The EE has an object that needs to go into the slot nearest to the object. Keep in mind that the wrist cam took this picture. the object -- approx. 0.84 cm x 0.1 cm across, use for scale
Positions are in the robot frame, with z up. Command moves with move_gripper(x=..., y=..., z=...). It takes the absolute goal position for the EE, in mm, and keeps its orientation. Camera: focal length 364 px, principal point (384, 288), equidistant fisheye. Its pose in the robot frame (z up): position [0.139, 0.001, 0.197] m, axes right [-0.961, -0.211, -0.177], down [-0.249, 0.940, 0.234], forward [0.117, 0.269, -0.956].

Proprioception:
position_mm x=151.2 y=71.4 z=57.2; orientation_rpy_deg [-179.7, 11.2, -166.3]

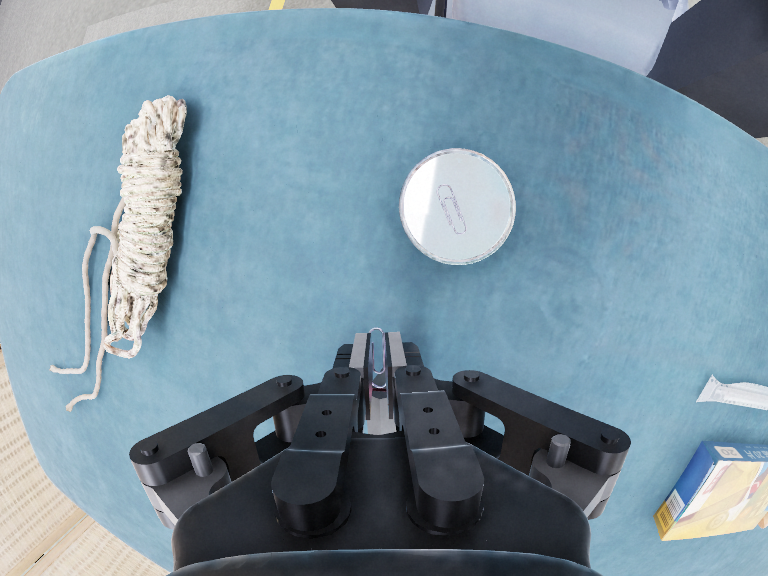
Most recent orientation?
[-179.7, 11.2, -166.3]
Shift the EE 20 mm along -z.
move_gripper(x=151.2, y=71.4, z=37.2)
